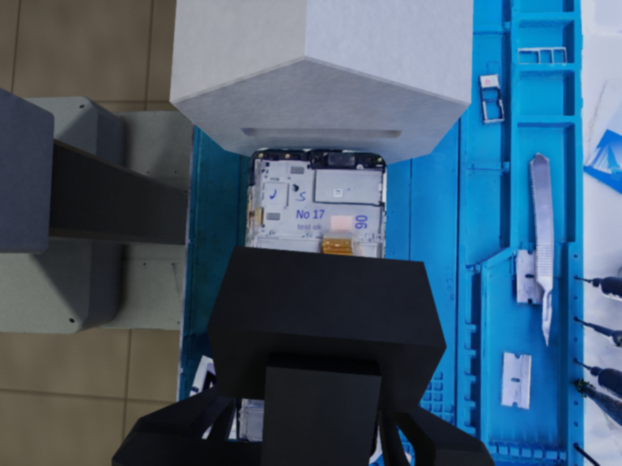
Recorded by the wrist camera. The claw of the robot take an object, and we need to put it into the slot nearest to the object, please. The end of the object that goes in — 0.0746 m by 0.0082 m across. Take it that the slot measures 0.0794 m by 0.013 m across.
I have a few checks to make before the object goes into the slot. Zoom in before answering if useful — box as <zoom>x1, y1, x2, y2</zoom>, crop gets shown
<zoom>160, 60, 490, 390</zoom>
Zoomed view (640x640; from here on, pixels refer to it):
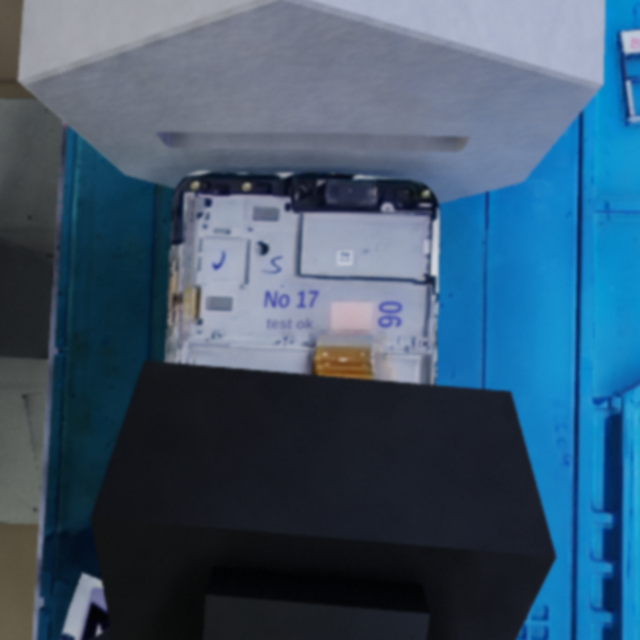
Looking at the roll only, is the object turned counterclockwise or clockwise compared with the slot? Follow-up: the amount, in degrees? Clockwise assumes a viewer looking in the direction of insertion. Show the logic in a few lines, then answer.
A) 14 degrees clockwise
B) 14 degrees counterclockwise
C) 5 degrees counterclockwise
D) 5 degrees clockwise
Across its leading end, its midline runs from x=194, y=170 to x=419, y=179
Matched to the slot, that would run from x=196, y=172 to x=420, y=176
So it's rolled about 5° clockwise
Answer: D
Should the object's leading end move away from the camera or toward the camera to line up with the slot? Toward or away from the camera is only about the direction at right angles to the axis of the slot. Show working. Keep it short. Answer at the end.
Leading end at x=306, y=174, slot at x=310, y=141
Gap along the axis ≈ 3.9 mm
Pushed straight in, it lands at x=307, y=161
Its miss has a component of 19.6 px away from the camera
Scale that way ≈ 1.16 px/mm
Offset = 19.6 / 1.16 = 16.9 mm
Answer: Toward
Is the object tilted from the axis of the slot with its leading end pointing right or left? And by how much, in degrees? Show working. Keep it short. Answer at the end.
Leading end at x=306, y=174
50 mm back along its center line: x=298, y=351
If it were straight, that would be at x=298, y=351
The difference has a component of 0.3 px right
At about 3.6 px/mm, that's 0.3 / 3.6 = 0.1 mm
Its back end leans asin(0.1 / 50) = 0° that way
Answer: 0 degrees
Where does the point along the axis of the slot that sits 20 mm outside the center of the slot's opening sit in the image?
x=307, y=217
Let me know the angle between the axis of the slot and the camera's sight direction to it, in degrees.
71 degrees
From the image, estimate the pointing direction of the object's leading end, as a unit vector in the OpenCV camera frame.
[0.04, -1.00, 0.05]
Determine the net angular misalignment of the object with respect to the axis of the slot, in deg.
0 degrees
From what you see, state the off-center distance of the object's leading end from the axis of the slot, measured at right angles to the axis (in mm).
16.9 mm
